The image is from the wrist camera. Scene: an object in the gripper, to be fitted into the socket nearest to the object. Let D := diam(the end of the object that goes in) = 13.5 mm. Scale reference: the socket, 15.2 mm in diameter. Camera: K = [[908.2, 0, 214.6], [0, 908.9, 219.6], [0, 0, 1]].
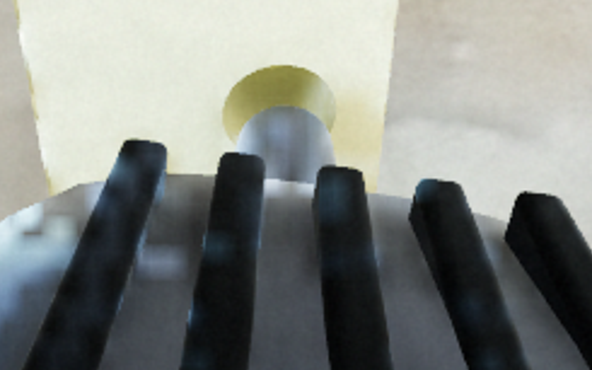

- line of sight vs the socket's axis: 35 degrees

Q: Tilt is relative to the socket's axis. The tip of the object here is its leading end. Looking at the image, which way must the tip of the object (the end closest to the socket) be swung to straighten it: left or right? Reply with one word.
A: left

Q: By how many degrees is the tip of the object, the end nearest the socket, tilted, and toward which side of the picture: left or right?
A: 4° to the right
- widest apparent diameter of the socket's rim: 116 px
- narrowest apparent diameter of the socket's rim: 95 px
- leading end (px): (284, 148)
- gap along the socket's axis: 9.7 mm

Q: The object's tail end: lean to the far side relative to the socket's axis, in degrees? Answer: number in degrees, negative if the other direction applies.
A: -14

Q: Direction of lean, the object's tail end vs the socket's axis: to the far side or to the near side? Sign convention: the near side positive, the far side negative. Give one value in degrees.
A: 14

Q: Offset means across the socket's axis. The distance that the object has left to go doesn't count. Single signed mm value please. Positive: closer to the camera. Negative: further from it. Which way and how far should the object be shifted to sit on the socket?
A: -1.6

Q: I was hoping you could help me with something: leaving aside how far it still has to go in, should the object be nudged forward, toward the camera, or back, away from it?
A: back
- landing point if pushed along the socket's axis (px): (278, 104)
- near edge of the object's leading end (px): (278, 102)
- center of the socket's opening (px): (279, 114)
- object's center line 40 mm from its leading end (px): (278, 330)
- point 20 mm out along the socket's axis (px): (293, 211)
